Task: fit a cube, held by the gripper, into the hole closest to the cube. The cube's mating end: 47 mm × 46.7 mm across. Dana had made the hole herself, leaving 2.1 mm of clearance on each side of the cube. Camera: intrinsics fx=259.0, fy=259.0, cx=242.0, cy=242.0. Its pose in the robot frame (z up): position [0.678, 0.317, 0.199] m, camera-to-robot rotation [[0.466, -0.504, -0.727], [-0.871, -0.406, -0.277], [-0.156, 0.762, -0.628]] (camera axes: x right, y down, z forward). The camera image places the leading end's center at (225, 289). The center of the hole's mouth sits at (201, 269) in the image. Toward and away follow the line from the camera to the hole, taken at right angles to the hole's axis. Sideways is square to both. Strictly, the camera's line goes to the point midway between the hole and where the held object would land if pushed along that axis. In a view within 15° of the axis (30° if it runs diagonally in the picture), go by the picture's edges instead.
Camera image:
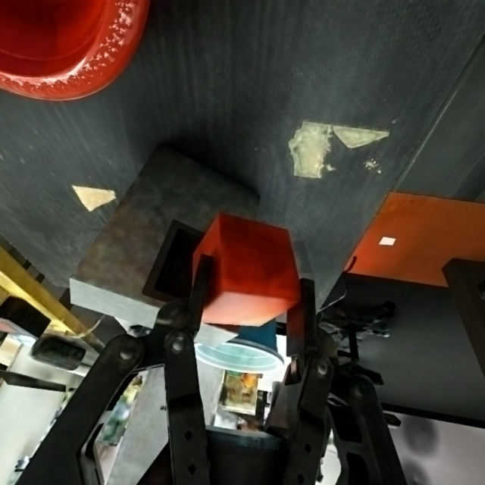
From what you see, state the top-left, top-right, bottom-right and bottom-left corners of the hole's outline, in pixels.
(178, 227), (239, 254), (227, 315), (152, 288)

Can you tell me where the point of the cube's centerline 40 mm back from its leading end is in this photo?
(255, 261)

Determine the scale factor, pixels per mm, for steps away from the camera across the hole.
1.2

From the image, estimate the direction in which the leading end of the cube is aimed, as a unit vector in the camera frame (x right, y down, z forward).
[-0.46, 0.52, 0.72]

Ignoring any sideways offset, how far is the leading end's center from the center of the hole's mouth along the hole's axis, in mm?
6.9 mm

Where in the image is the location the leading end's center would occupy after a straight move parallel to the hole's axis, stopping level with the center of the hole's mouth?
(221, 293)

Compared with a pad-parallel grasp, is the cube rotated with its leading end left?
yes

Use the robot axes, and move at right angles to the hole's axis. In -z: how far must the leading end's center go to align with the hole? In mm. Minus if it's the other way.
11.7

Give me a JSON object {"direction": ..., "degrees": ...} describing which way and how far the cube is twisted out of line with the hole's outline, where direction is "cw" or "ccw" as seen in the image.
{"direction": "ccw", "degrees": 14}

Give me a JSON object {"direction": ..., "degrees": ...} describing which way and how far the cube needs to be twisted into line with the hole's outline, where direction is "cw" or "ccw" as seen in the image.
{"direction": "cw", "degrees": 14}

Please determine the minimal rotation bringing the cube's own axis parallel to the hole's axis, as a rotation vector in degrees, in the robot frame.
[0, -1, -1]

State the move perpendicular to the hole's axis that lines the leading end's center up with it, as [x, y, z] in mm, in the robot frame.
[0.0, 17.9, -11.7]

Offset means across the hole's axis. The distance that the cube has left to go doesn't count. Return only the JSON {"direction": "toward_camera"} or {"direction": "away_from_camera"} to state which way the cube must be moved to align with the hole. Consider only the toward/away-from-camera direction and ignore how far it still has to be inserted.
{"direction": "away_from_camera"}

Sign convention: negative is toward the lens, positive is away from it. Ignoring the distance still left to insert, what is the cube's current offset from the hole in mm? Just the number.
-2.9

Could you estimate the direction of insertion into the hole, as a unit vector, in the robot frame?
[-1.00, 0.00, 0.00]

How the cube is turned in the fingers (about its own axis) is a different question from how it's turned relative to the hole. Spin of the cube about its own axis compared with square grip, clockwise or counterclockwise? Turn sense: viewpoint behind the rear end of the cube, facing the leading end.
counterclockwise
